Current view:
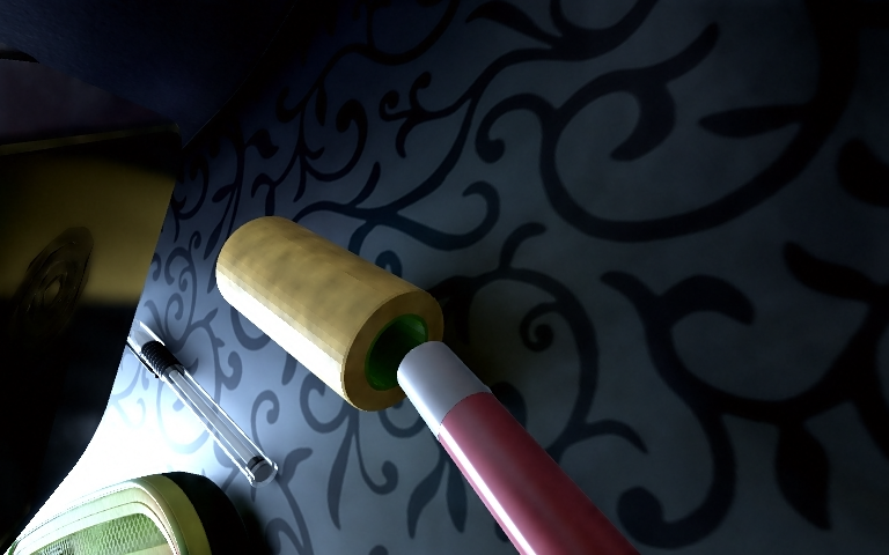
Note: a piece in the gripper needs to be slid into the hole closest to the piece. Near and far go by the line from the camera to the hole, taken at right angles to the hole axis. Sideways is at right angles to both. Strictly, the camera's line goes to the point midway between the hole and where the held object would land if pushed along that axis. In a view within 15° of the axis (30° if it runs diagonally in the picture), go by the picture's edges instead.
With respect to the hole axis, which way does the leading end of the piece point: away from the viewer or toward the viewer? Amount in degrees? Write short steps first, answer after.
If it were straight, the piece would be seen about 56° from end-on
It's seen about 48° from end-on
Its rear end leans 56 - 48 = 8° toward the viewer, so its leading end points away from the viewer
So: 8° away

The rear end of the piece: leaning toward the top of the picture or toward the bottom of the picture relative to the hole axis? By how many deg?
13° down

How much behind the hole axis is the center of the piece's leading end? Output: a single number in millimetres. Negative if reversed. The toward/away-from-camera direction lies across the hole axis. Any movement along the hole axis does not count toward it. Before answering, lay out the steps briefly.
Leading end at (422, 363), hole at (398, 352)
Gap along the axis ≈ 10.4 mm
Pushed straight in, it lands at (385, 339)
Its miss has a component of 17.3 px toward the viewer
Scale that way ≈ 3.07 px/mm
Offset = 17.3 / 3.07 = 5.6 mm
So: -5.6
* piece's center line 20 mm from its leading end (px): (483, 438)
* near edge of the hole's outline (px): (377, 339)
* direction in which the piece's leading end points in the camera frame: [-0.51, -0.45, 0.73]
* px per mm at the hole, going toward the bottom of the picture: 4.9
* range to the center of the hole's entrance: 10.4 cm
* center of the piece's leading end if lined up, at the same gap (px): (433, 376)
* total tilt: 15°
